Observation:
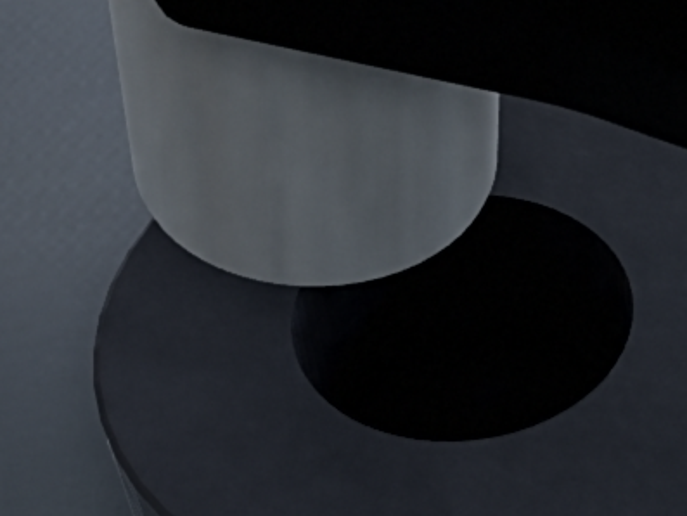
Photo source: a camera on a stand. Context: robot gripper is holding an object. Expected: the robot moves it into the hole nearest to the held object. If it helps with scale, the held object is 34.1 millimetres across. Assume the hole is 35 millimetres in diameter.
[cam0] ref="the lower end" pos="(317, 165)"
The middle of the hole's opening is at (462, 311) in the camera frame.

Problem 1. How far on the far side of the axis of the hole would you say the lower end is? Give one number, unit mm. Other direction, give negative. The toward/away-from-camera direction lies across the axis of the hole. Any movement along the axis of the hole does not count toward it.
3

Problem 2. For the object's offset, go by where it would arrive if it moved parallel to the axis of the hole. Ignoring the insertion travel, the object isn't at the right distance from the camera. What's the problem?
It's too far from the camera.

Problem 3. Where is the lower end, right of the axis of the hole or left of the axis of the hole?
left

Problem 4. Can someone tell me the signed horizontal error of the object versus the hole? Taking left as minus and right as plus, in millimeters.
-12 mm

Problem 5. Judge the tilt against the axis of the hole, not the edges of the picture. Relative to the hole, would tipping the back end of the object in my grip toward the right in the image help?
No

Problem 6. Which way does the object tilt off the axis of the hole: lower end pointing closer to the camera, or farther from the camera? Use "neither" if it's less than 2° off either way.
neither

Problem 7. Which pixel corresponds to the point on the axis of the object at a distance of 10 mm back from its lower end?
(313, 84)

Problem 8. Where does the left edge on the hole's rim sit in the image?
(291, 337)

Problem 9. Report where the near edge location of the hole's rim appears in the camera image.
(486, 438)

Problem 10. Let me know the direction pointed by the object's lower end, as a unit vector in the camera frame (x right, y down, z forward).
[-0.09, 0.64, 0.76]

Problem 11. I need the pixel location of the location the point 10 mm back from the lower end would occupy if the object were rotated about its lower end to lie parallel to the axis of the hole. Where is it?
(301, 83)

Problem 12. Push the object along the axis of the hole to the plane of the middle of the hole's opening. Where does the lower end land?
(345, 305)
